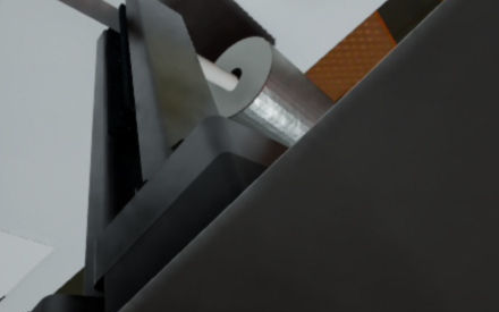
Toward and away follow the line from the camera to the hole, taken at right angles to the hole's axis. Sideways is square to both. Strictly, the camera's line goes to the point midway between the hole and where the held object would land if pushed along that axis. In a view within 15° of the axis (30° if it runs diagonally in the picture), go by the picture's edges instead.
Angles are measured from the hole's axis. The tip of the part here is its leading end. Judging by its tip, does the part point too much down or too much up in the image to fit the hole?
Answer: up
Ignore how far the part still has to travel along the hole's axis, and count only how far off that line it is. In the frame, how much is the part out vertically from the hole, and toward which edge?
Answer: 2.8 mm, toward the bottom edge
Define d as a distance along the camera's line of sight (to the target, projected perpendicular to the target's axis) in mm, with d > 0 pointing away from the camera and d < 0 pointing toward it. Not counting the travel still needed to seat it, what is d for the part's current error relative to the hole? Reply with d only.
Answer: -9.9
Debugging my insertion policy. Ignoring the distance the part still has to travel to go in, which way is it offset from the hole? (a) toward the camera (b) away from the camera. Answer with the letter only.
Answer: a
